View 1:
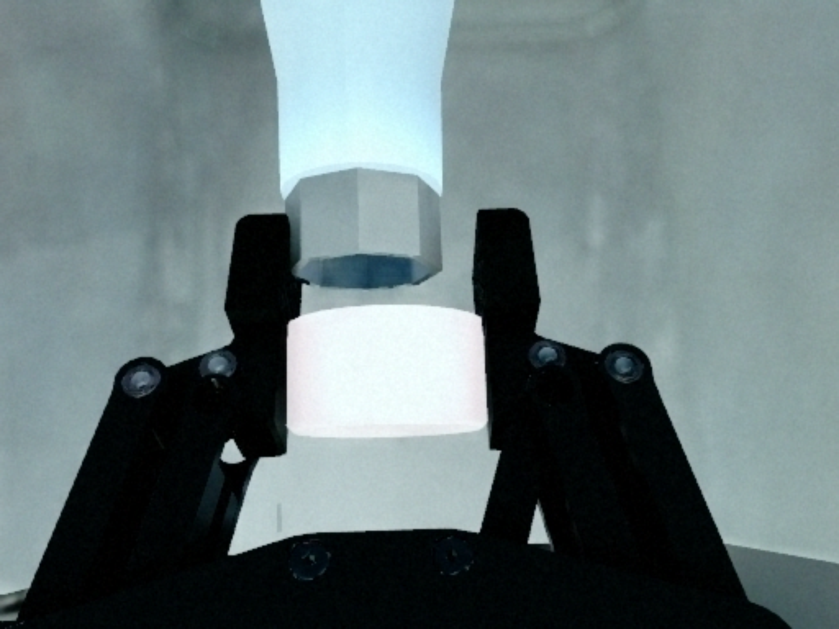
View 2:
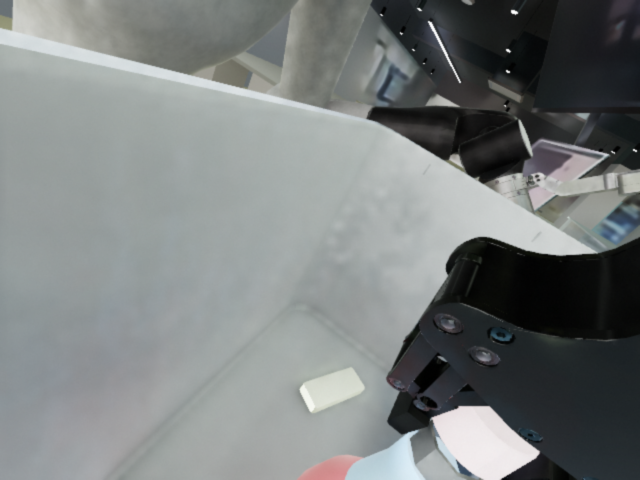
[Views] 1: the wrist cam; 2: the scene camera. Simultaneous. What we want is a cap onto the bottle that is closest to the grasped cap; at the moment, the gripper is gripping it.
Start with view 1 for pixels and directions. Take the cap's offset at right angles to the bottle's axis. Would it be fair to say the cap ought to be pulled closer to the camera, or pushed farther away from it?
pushed
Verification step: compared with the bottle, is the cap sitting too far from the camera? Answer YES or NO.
NO
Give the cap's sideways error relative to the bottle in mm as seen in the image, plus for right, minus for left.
+3.2 mm
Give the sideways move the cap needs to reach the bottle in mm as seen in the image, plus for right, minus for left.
-3.2 mm
